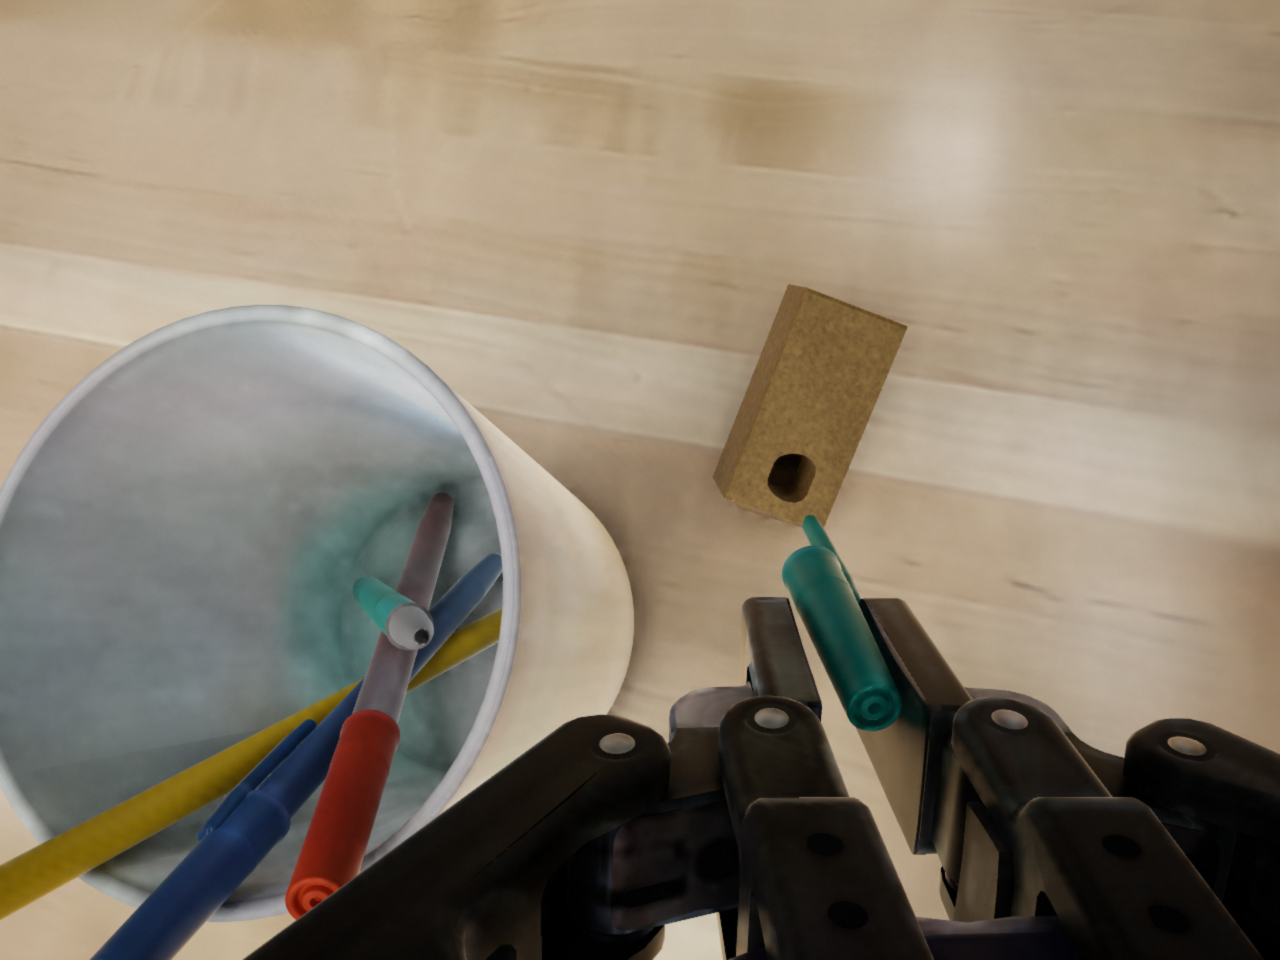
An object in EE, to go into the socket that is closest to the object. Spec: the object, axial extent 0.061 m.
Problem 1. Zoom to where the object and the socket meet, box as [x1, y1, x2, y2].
[730, 370, 960, 600]
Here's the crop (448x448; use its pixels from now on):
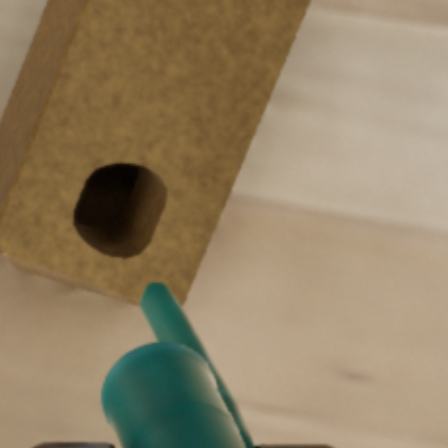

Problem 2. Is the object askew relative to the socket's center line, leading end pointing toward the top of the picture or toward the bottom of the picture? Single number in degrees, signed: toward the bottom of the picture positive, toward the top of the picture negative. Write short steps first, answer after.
Leading end at [152, 293]
20 mm back along its center line: [200, 391]
If it were straight, that would be at [200, 352]
The difference has a component of 40.8 px toward the bottom of the picture
At about 10.96 px/mm, that's 40.8 / 10.96 = 3.7 mm
Its rear end leans asin(3.7 / 20) = 11° that way, so its leading end points toward the top of the picture
=> -11

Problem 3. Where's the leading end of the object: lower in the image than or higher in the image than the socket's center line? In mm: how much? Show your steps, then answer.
Leading end at [152, 293], socket at [119, 209]
Gap along the axis ≈ 12.8 mm
Pushed straight in, it lands at [126, 261]
Its miss has a component of 52.8 px toward the bottom of the picture
Scale that way ≈ 9.49 px/mm
Offset = 52.8 / 9.49 = 5.6 mm
=> lower, 5.6 mm

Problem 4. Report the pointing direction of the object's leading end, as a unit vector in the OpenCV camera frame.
[-0.06, -0.40, 0.92]
